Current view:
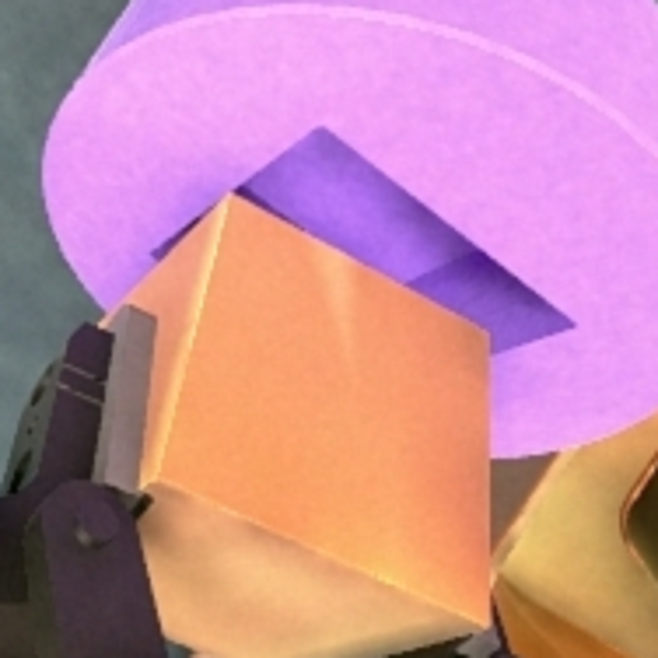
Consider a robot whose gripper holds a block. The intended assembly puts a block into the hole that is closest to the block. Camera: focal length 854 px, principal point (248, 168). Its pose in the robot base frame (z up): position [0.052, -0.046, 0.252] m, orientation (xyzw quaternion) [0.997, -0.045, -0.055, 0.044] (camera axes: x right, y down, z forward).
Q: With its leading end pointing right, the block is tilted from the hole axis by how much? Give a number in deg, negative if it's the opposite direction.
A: -8.0
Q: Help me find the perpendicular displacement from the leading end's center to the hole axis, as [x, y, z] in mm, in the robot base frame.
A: [10.6, 2.4, 5.7]
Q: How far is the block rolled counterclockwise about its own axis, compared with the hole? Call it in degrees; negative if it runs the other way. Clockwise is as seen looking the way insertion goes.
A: 4.1
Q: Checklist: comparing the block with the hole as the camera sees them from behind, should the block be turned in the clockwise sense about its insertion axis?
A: Yes
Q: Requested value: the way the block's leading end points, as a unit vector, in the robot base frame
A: [0.13, 0.62, -0.77]
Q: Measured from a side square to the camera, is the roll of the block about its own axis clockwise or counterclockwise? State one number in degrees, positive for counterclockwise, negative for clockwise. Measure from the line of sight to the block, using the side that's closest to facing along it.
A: -29.2
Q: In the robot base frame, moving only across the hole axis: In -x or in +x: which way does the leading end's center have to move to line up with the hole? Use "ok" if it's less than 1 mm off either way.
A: +x
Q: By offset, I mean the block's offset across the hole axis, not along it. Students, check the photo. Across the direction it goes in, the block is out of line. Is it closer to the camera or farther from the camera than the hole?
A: Farther
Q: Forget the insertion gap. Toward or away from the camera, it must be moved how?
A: Toward the camera
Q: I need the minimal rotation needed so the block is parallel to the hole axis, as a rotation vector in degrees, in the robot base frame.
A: [0, -6, -5]
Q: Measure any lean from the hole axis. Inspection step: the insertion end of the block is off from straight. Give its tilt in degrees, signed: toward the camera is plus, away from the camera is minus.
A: -1.8°
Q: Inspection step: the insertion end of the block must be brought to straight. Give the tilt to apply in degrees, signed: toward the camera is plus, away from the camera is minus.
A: 1.8°
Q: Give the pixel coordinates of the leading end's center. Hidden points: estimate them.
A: (282, 327)
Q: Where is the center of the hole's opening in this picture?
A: (347, 287)
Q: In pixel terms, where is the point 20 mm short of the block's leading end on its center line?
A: (267, 426)
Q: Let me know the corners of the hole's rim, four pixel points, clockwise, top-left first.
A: (147, 253), (322, 122), (578, 325), (365, 403)
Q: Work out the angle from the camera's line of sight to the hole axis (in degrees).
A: 53.8
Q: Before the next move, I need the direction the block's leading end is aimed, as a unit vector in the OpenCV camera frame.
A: [0.15, -0.70, 0.70]
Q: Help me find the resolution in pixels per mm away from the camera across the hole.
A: 3.3
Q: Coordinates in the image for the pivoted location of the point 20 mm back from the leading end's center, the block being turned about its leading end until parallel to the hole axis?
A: (251, 424)
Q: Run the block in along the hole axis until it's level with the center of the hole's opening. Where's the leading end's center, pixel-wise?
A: (292, 296)
